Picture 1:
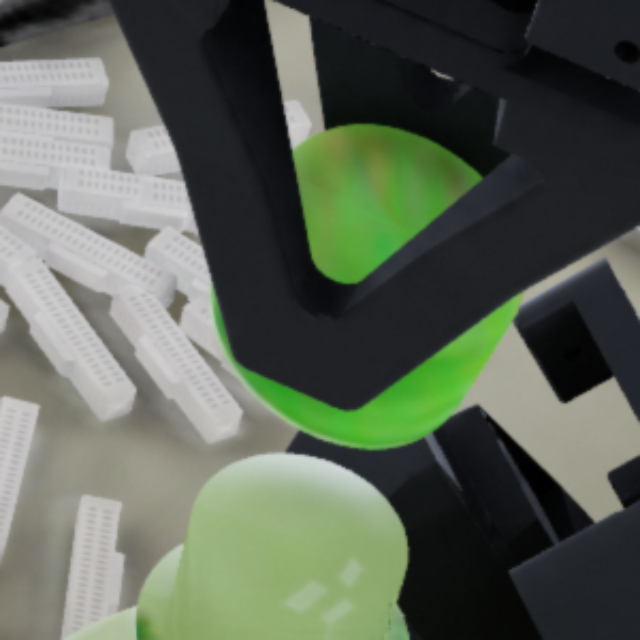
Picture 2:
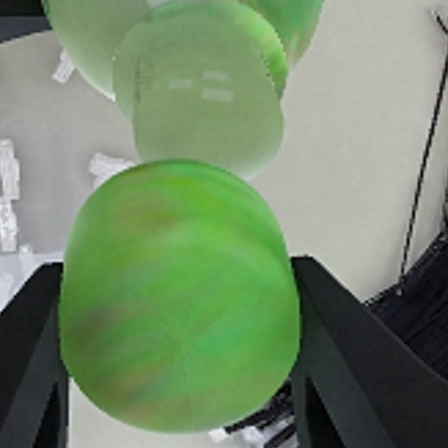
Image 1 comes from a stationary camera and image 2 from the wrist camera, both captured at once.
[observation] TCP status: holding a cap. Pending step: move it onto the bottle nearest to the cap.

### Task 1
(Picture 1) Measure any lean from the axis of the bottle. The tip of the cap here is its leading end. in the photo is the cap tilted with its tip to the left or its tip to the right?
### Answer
left

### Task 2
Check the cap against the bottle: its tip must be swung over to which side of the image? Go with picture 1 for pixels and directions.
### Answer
Right

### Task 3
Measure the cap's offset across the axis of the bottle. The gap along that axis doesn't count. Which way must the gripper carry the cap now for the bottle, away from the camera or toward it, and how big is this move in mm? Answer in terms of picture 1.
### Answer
Toward the camera, 7 mm.
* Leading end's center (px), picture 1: (335, 335)
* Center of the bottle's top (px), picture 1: (299, 537)
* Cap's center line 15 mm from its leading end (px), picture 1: (392, 253)
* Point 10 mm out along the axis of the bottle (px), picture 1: (317, 477)
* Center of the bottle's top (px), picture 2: (209, 132)
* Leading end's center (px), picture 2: (174, 255)
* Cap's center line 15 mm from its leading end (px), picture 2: (178, 317)
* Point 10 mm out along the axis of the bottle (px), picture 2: (214, 170)
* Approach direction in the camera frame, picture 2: [-0.03, -0.50, 0.86]
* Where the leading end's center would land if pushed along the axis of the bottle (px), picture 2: (167, 151)
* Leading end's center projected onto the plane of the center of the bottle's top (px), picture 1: (292, 484)
